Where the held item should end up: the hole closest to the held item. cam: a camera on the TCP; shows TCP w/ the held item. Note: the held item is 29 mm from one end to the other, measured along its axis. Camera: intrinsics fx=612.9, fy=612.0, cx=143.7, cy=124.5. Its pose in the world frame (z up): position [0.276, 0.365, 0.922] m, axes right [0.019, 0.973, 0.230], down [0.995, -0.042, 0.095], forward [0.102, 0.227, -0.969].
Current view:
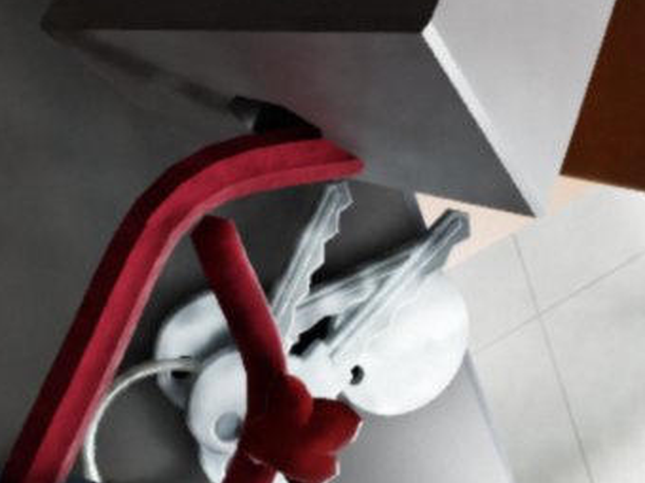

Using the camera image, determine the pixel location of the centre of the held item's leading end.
(162, 200)

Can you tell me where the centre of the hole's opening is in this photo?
(275, 124)

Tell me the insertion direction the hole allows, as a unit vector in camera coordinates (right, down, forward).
[0.44, -0.87, 0.23]

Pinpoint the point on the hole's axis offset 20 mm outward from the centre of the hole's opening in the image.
(187, 316)

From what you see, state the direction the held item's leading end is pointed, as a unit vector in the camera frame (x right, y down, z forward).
[0.43, -0.89, 0.14]

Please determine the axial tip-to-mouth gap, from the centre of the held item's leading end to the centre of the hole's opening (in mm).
11.7 mm

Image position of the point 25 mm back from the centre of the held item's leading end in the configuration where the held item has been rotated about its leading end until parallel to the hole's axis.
(32, 466)

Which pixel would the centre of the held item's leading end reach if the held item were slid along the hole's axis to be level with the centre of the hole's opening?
(214, 93)

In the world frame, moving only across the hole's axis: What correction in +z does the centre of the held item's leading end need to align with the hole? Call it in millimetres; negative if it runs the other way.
1.7

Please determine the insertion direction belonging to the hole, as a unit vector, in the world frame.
[-0.83, 0.52, -0.20]

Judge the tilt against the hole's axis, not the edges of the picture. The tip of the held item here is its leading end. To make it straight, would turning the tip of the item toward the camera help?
No

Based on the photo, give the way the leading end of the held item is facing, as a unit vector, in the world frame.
[-0.86, 0.49, -0.12]

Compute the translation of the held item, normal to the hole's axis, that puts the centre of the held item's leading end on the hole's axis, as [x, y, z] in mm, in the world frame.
[3.1, 5.6, 1.7]

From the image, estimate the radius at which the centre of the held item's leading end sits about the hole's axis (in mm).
6.6 mm
